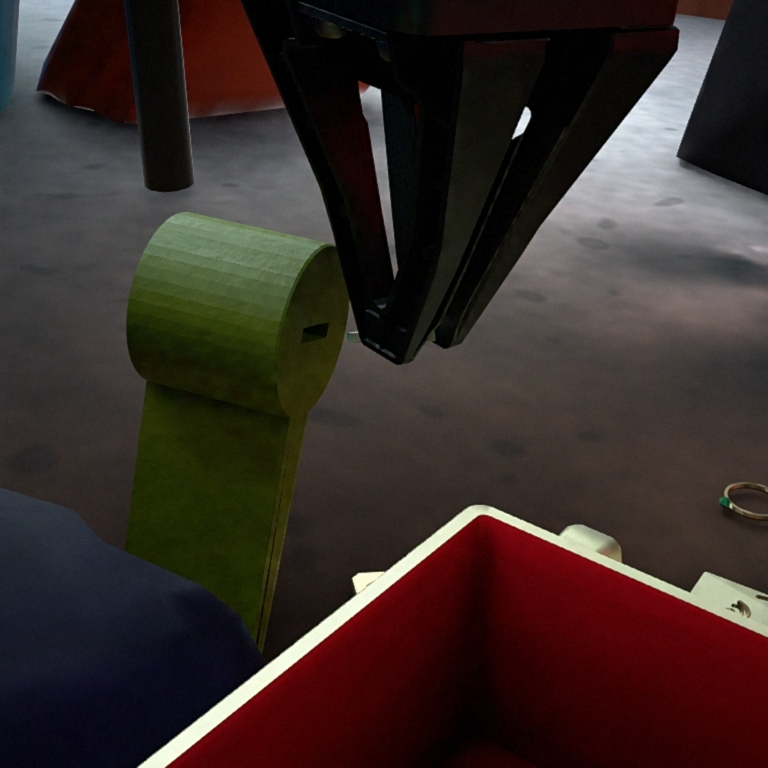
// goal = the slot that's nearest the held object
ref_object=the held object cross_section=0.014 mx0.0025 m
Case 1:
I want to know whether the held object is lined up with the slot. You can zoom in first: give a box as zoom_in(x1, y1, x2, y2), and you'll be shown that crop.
zoom_in(250, 220, 480, 450)
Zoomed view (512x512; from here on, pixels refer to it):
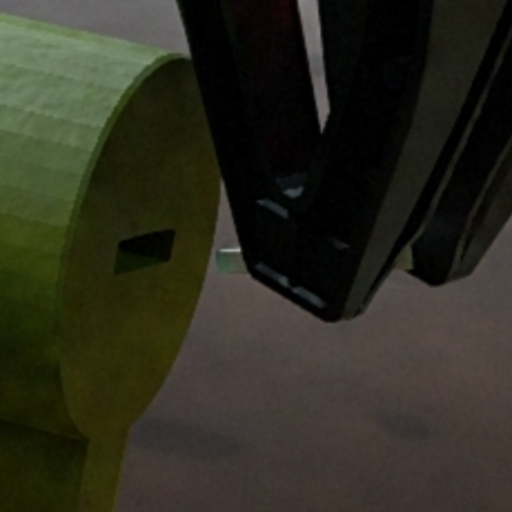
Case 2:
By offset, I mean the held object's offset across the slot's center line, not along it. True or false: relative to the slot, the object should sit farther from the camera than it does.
False
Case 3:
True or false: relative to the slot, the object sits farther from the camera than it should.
True
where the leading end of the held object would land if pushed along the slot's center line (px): [153, 243]
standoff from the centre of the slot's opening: 7 mm
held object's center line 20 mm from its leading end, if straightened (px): [408, 305]
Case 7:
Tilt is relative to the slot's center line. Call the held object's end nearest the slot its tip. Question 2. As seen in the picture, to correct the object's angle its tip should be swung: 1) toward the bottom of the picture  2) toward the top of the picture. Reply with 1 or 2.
2
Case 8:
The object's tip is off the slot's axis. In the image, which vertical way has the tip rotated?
Down
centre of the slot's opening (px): [145, 250]
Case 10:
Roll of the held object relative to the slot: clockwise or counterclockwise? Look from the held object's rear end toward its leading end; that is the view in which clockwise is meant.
counterclockwise
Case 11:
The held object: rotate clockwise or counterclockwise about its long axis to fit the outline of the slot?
clockwise
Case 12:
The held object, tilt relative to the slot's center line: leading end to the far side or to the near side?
near side
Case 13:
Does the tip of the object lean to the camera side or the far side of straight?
It leans to the camera side, by 2°.
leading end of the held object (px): [219, 259]
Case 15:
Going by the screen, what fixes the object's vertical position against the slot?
Bring it lower
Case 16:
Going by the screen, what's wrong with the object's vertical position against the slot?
It's high
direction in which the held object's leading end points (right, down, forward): [-0.97, 0.01, 0.25]
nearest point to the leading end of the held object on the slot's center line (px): [211, 267]
